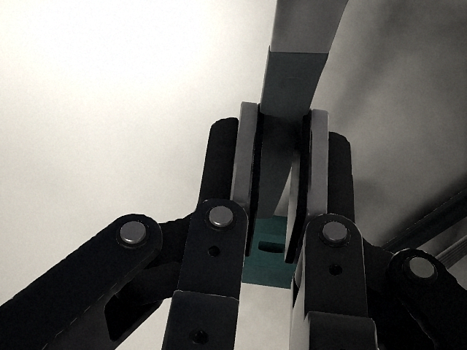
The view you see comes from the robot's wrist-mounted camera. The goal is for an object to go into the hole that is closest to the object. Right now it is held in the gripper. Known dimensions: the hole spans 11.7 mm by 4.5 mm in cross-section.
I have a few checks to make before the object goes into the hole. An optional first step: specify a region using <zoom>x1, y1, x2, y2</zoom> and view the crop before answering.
<zoom>220, 150, 330, 260</zoom>
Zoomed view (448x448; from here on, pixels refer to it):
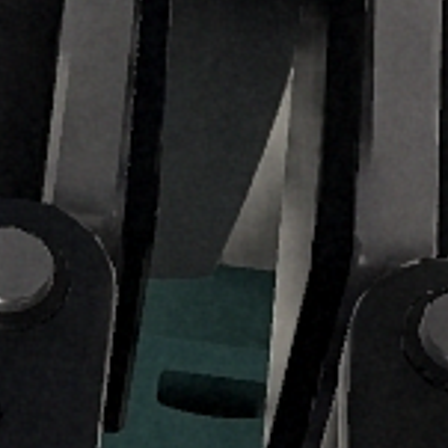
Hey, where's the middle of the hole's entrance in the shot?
(212, 396)
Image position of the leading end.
(164, 266)
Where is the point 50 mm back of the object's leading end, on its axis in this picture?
(215, 61)
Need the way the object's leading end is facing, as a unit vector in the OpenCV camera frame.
[-0.04, 0.39, 0.92]
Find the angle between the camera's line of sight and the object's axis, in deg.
20 deg
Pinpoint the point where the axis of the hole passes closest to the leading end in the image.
(231, 340)
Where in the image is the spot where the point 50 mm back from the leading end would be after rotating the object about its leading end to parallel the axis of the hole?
(211, 61)
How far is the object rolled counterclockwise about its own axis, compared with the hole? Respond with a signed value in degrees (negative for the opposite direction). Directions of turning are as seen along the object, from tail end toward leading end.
7
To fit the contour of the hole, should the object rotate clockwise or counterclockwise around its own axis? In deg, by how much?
clockwise, 7 deg
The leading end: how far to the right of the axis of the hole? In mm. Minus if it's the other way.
-8.3
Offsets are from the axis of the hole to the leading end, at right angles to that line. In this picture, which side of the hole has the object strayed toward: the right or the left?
It has strayed toward the left.
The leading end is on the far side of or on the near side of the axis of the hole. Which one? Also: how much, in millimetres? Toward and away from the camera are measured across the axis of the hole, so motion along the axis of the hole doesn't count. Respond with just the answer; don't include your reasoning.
far side, 5.4 mm
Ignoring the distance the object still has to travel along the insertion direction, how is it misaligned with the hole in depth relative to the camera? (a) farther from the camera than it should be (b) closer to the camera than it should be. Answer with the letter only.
a
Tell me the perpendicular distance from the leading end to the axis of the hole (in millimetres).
9.9 mm
